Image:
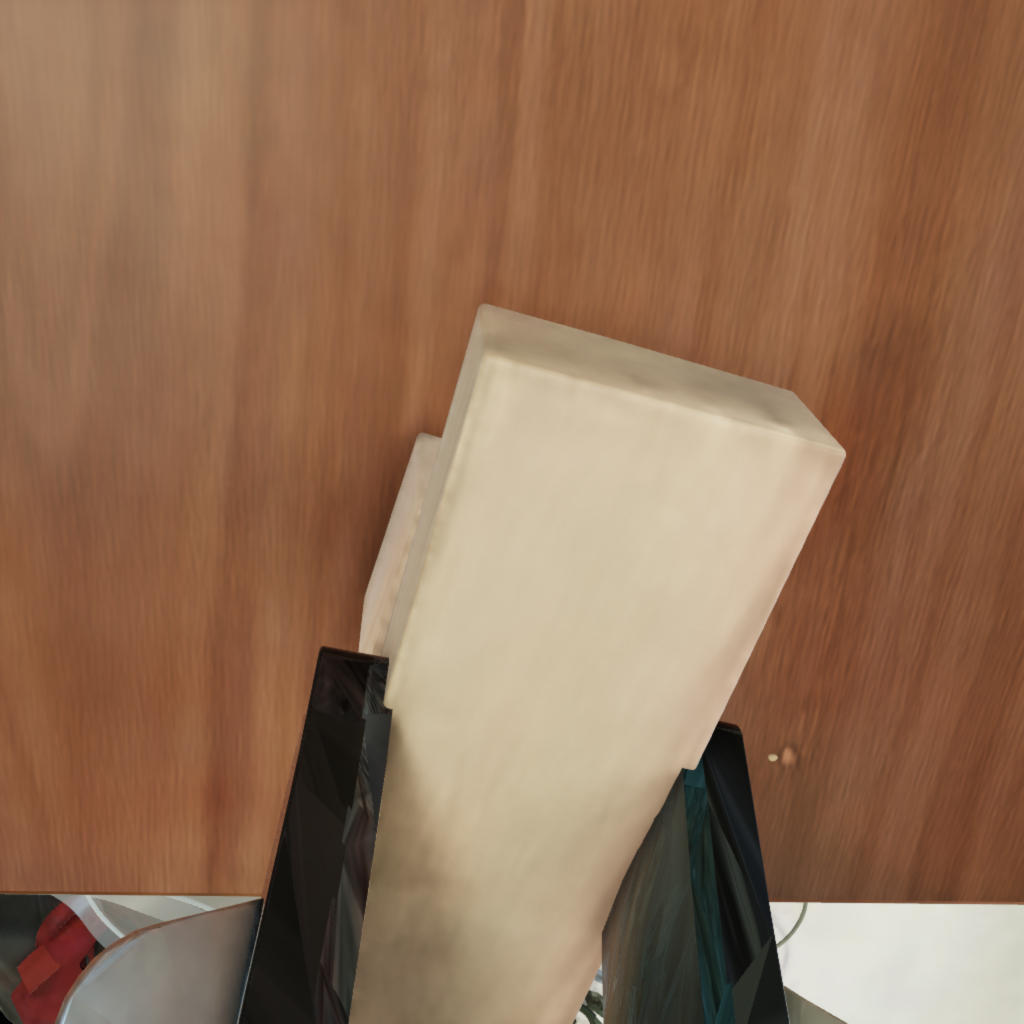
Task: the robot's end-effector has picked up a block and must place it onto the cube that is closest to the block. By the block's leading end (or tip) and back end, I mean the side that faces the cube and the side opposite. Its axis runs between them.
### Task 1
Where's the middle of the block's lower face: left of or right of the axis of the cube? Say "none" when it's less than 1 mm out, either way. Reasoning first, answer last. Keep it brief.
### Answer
Leading end at x=499, y=734, cube at x=492, y=641
Gap along the axis ≈ 19.1 mm
Pushed straight on, it lands at x=487, y=644
Its miss has a component of 5.2 px left
Scale that way ≈ 8.02 px/mm
Offset = 5.2 / 8.02 = 0.6 mm
Answer: none
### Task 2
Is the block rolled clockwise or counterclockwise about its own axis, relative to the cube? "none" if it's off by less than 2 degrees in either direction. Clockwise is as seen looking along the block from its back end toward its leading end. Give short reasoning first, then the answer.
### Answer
Across its leading end, its midline runs from x=364, y=707 to x=628, y=760
Matched to the cube, that would run from x=366, y=701 to x=625, y=766
So it's rolled about 4° counterclockwise
Answer: Counterclockwise
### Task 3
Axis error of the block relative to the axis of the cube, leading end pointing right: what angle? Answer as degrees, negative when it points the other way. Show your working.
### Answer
Leading end at x=499, y=734
10 mm back along its center line: x=503, y=801
If it were straight, that would be at x=507, y=795
The difference has a component of 4.6 px left
At about 10.22 px/mm, that's 4.6 / 10.22 = 0.5 mm
Its back end leans asin(0.5 / 10) = 3° that way, so its leading end points right
Answer: +3
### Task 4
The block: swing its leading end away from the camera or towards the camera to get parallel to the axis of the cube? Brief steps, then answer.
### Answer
Leading end at x=499, y=734
10 mm back along its center line: x=503, y=801
If it were straight, that would be at x=507, y=795
The difference has a component of 6.2 px away from the camera
At about 8.25 px/mm, that's 6.2 / 8.25 = 0.8 mm
Its back end leans asin(0.8 / 10) = 5° that way, so its leading end points towards the camera
Answer: Away
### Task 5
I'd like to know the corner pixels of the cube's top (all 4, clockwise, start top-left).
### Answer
x=417, y=505, x=641, y=570, x=558, y=760, x=347, y=709
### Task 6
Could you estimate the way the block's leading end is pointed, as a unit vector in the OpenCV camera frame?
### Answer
[-0.05, -0.46, 0.89]
